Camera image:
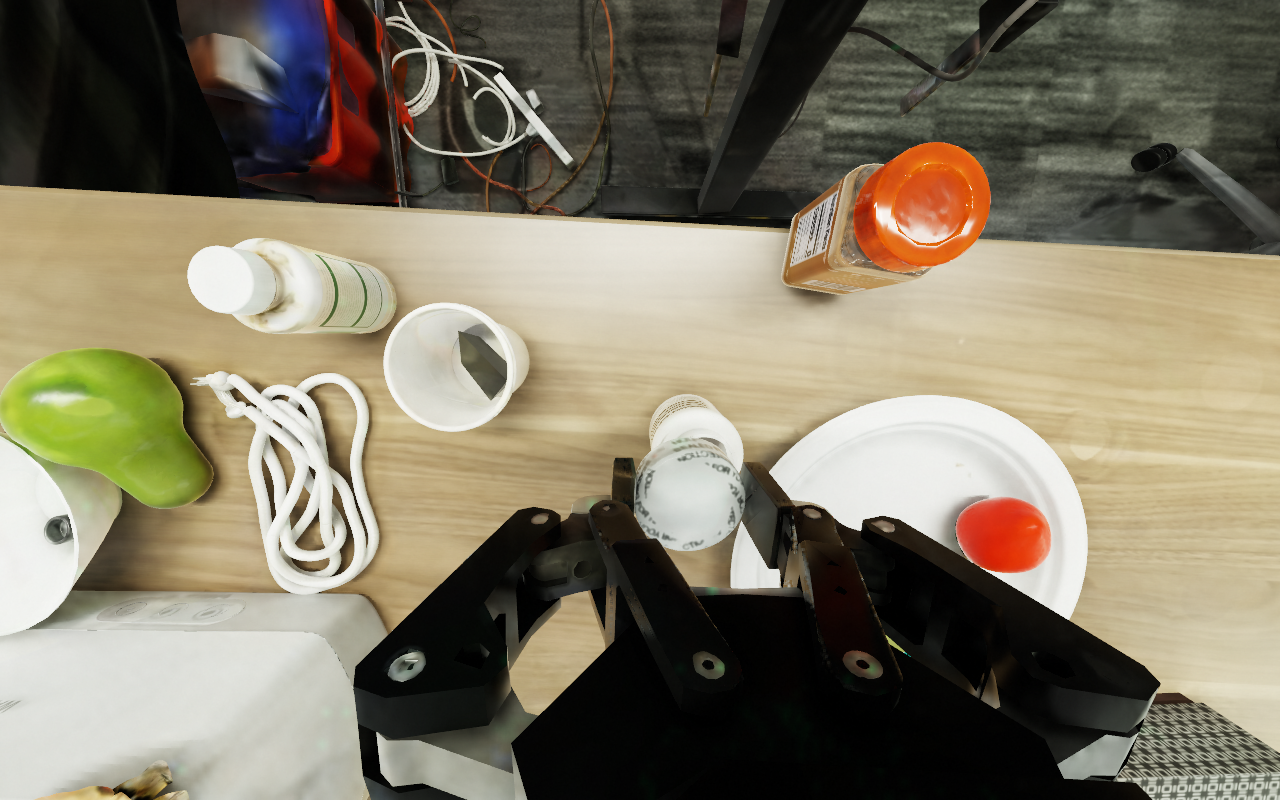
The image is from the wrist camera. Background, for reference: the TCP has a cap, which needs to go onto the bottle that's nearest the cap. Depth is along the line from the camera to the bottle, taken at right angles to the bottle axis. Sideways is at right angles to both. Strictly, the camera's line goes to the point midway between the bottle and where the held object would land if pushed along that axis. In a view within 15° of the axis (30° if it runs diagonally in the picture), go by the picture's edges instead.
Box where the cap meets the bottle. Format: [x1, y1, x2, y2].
[570, 340, 810, 580]
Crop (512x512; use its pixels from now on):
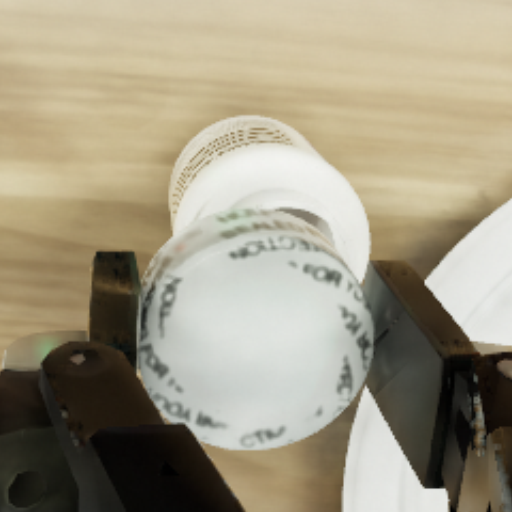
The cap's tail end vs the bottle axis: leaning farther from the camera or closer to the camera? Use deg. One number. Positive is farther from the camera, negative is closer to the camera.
8
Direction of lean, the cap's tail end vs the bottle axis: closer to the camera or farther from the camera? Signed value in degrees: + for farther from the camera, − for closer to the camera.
8
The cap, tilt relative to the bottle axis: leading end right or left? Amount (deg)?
1° left
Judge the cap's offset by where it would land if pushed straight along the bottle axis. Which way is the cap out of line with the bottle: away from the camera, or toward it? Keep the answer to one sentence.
It is out of line toward the camera.
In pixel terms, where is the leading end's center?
[243, 305]
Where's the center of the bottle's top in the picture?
[284, 272]
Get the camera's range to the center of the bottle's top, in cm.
20.8 cm
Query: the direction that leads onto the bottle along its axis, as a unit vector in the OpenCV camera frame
[0.00, -0.14, 0.99]
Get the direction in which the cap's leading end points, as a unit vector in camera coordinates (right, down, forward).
[-0.07, -0.27, 0.96]
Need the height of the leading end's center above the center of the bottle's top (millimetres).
31
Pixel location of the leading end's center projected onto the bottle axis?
[307, 322]
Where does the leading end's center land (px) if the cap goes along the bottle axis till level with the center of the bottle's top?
[229, 257]
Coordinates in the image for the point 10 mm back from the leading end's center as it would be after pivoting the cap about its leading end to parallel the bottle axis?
[249, 324]
